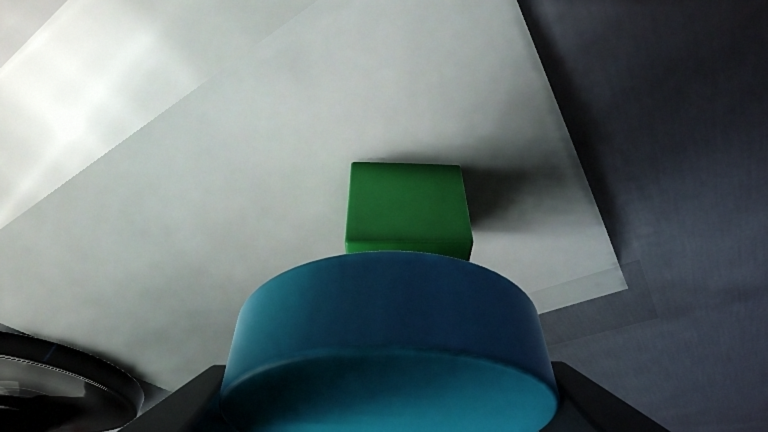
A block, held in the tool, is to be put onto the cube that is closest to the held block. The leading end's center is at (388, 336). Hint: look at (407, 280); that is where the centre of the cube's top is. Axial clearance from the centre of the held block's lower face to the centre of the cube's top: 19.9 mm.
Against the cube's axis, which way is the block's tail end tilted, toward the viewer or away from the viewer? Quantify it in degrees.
Away, 1°
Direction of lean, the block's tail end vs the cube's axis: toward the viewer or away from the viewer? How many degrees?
Away, 1°
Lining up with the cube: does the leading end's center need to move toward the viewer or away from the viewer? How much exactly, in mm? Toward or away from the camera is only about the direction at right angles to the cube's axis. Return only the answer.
Away, 11 mm
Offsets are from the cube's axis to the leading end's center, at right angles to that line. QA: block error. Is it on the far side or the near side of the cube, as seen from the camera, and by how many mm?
Near side, 11 mm
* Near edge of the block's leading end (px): (382, 247)
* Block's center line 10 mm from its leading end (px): (388, 393)
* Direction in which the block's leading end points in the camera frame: [0.00, -0.75, 0.67]
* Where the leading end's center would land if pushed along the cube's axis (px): (387, 248)
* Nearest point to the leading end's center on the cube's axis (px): (410, 364)
